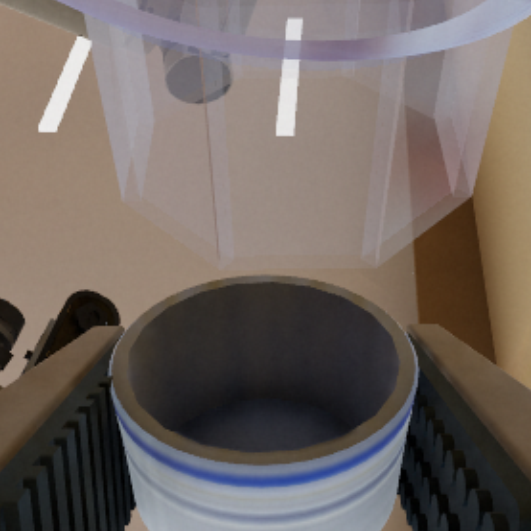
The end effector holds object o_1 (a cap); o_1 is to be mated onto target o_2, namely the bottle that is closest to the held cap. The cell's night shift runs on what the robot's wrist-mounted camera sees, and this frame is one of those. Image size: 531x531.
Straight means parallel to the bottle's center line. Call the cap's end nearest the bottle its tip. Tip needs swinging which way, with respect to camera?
Toward the camera.
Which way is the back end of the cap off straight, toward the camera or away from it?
Toward the camera, by 11°.
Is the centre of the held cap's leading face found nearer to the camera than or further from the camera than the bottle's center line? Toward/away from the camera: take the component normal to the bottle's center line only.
Further
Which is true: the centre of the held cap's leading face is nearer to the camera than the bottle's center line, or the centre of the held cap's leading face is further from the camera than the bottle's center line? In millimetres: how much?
1.9 mm further
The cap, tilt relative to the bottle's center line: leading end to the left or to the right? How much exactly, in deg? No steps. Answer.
0 deg
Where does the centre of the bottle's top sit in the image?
[296, 156]
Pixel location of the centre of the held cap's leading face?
[262, 356]
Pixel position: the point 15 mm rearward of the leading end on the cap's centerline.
[264, 451]
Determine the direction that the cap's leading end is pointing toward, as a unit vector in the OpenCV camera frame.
[-0.02, -0.73, -0.68]
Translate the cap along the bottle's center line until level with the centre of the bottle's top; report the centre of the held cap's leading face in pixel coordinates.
[256, 143]
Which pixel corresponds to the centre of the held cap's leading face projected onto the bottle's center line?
[292, 368]
